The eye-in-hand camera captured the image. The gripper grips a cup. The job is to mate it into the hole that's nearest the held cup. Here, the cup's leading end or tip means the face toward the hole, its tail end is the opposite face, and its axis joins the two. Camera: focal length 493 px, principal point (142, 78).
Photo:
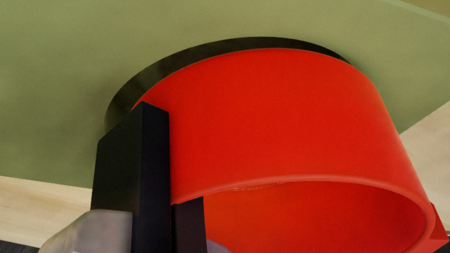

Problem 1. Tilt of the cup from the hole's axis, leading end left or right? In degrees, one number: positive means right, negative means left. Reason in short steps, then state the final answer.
Leading end at (247, 127)
30 mm back along its center line: (265, 229)
If it were straight, that would be at (268, 230)
The difference has a component of 2.6 px left
At about 4.14 px/mm, that's 2.6 / 4.14 = 0.6 mm
Its tail end leans asin(0.6 / 30) = 1° that way, so its leading end points right
Answer: 1

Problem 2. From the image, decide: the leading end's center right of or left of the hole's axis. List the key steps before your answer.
Leading end at (247, 127), hole at (231, 125)
Gap along the axis ≈ 1.4 mm
Pushed straight in, it lands at (246, 123)
Its miss has a component of 14.5 px right
Scale that way ≈ 3.55 px/mm
Offset = 14.5 / 3.55 = 4.1 mm
Answer: Right

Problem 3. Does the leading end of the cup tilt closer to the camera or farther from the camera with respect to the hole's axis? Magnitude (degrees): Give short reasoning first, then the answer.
Leading end at (247, 127)
30 mm back along its center line: (265, 229)
If it were straight, that would be at (268, 230)
The difference has a component of 0.6 px closer to the camera
At about 1.5 px/mm, that's 0.6 / 1.5 = 0.4 mm
Its tail end leans asin(0.4 / 30) = 1° that way, so its leading end points farther from the camera
Answer: 1° farther
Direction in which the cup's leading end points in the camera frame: [-0.02, -0.77, 0.63]
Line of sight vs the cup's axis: 57°
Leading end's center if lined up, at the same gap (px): (232, 129)
